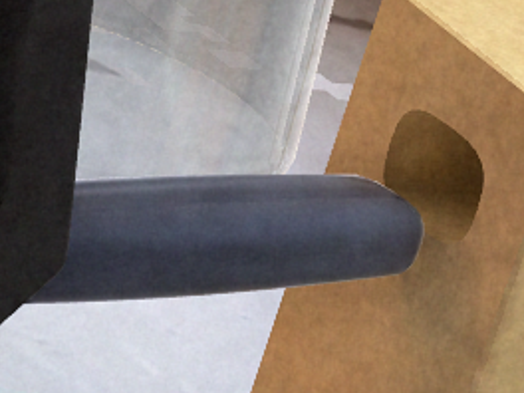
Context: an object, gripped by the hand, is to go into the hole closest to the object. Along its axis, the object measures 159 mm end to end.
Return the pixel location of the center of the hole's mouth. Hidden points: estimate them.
[433, 176]
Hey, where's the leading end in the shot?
[395, 223]
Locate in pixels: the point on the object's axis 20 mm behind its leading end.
[250, 232]
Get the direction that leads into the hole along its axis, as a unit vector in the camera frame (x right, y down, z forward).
[0.78, 0.04, 0.62]
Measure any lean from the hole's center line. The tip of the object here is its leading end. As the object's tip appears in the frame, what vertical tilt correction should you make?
Tip tilted down
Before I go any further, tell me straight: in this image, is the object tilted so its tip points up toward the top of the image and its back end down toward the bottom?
Yes
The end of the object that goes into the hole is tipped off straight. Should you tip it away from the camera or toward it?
toward
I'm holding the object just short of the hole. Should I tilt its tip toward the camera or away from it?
Toward the camera.
